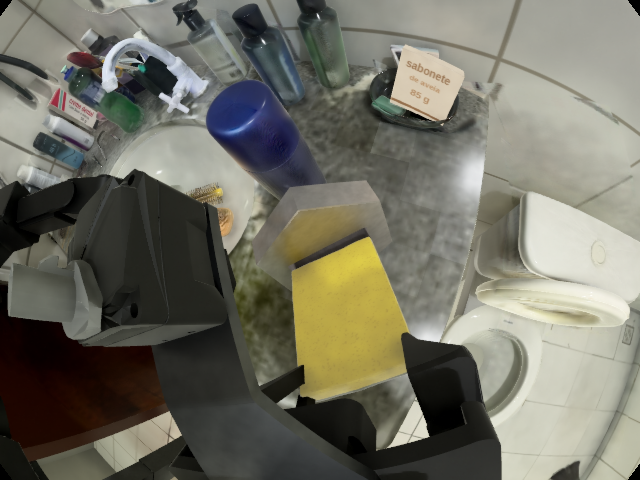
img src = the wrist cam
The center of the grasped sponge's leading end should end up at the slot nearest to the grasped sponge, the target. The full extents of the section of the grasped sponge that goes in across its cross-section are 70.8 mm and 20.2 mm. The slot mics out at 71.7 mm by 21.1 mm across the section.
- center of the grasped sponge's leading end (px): [333, 260]
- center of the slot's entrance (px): [330, 252]
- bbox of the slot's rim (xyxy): [287, 226, 371, 276]
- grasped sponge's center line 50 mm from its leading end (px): [344, 309]
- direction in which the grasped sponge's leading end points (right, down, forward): [-0.12, -0.61, 0.79]
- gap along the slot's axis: 7.3 mm
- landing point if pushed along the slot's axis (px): [330, 253]
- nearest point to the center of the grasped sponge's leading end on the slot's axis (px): [333, 259]
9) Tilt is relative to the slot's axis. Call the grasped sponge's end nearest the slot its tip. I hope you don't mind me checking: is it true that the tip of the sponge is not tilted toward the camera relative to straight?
Yes
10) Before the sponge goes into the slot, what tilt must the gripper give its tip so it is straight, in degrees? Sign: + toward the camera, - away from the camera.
+16°
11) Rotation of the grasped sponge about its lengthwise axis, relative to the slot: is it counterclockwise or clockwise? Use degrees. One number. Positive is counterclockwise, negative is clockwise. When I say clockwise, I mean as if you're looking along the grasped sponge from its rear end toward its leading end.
1
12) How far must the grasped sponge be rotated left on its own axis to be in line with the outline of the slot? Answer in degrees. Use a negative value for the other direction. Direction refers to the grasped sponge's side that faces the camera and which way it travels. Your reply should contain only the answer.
-1
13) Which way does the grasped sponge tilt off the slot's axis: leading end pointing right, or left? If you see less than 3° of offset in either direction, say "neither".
right
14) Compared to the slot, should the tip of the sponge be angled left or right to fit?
Left.
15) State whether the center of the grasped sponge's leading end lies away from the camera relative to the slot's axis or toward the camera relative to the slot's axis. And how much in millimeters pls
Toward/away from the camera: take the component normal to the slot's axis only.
away, 1.6 mm
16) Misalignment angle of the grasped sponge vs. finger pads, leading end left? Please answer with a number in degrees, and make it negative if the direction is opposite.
3
